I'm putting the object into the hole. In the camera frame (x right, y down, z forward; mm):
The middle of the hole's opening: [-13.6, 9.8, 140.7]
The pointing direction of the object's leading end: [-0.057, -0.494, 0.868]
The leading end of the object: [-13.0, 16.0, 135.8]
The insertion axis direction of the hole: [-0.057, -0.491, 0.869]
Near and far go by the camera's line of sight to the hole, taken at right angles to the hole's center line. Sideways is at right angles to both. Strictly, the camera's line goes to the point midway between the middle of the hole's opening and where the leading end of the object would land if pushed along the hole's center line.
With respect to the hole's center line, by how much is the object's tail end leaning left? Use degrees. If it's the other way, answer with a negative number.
0
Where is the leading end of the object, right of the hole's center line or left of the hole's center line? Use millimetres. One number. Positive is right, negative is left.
0.4
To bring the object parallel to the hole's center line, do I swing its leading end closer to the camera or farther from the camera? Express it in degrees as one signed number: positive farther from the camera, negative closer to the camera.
0
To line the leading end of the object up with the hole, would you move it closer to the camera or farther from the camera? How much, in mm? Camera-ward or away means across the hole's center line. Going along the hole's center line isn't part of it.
closer, 3.1 mm
